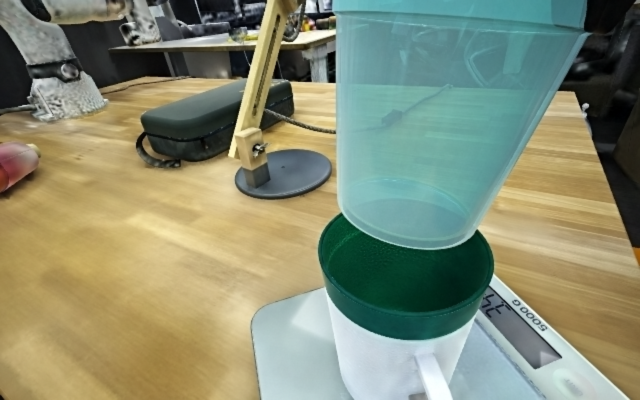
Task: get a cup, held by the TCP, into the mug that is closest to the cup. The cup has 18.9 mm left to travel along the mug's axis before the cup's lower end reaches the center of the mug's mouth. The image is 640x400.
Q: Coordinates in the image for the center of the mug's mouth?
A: x=400, y=243
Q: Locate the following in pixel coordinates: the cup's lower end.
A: x=403, y=209
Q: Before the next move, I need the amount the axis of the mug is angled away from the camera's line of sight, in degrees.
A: 49°
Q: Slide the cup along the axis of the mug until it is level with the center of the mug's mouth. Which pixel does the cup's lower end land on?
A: x=401, y=243
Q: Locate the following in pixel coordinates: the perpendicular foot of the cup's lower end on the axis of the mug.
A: x=403, y=209
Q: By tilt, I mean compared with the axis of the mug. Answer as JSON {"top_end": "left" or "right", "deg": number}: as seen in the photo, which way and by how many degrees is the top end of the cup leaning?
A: {"top_end": "right", "deg": 8}
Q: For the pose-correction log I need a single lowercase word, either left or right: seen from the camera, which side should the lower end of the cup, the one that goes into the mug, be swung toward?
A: right
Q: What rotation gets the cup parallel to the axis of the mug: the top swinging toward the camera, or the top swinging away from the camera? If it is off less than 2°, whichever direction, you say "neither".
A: Toward
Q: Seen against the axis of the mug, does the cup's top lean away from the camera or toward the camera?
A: Away
